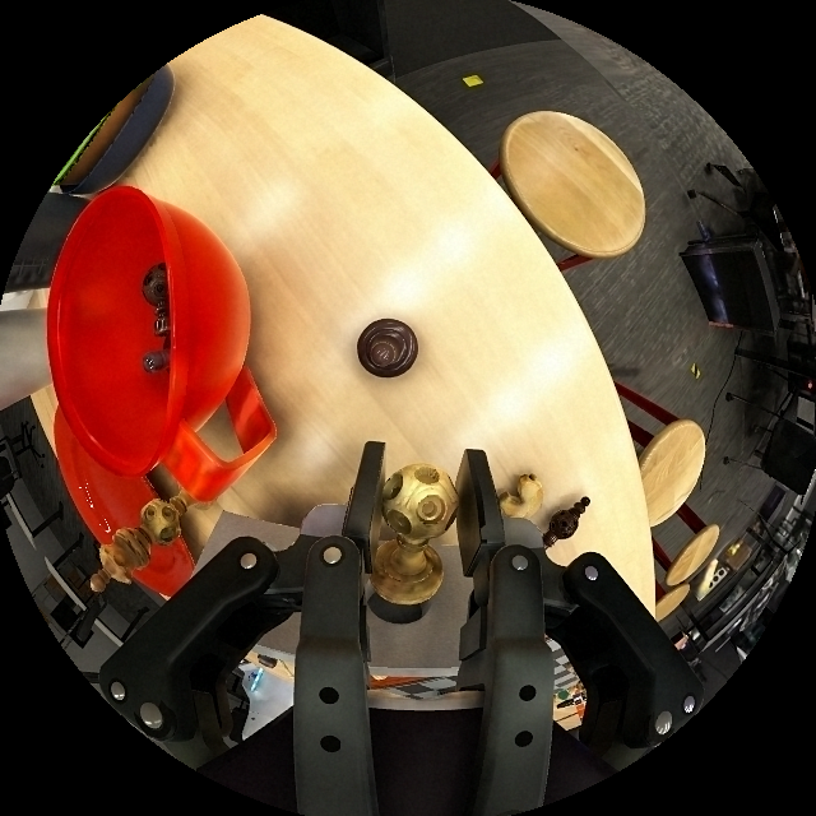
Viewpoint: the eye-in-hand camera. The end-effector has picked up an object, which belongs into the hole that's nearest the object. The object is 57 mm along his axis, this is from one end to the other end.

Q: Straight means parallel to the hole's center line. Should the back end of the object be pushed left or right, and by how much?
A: Right, 3°
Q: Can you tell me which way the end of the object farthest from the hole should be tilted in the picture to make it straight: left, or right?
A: Right
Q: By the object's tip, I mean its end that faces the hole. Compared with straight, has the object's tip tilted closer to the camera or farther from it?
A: Closer to the camera.
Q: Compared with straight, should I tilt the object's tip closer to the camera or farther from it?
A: Farther from the camera.
